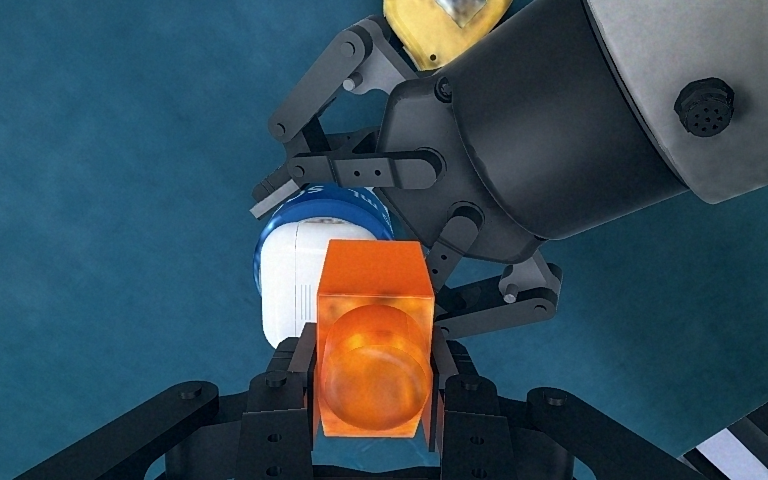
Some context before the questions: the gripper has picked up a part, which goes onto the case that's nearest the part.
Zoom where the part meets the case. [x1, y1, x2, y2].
[270, 170, 580, 480]
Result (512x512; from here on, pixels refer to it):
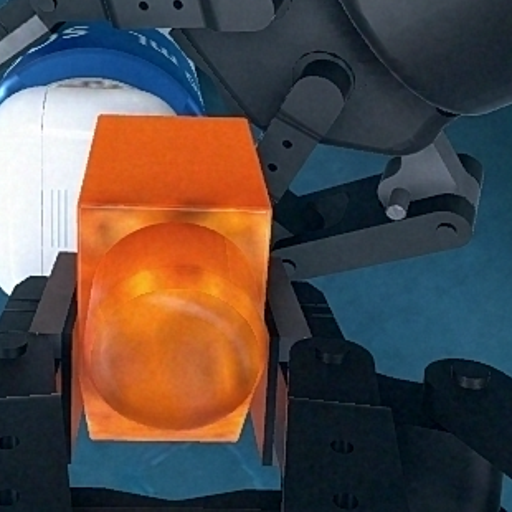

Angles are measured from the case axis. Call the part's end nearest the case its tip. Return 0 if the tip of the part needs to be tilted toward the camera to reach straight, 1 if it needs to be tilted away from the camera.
1

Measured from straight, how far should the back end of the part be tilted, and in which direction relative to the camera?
1.8°, toward the camera

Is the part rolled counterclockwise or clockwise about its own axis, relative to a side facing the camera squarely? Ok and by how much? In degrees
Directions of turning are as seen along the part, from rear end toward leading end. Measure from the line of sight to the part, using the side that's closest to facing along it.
Clockwise, 1.8°

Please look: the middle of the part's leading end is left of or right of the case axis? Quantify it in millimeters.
Right, 19 mm

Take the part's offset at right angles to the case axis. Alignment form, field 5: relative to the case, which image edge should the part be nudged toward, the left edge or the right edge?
Left edge
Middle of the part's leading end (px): (168, 254)
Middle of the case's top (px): (81, 219)
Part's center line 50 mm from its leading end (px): (168, 415)
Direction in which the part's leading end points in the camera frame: [-0.02, -0.33, 0.94]
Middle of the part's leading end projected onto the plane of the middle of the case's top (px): (168, 228)
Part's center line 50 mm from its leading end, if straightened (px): (168, 407)
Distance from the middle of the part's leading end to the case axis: 19 mm
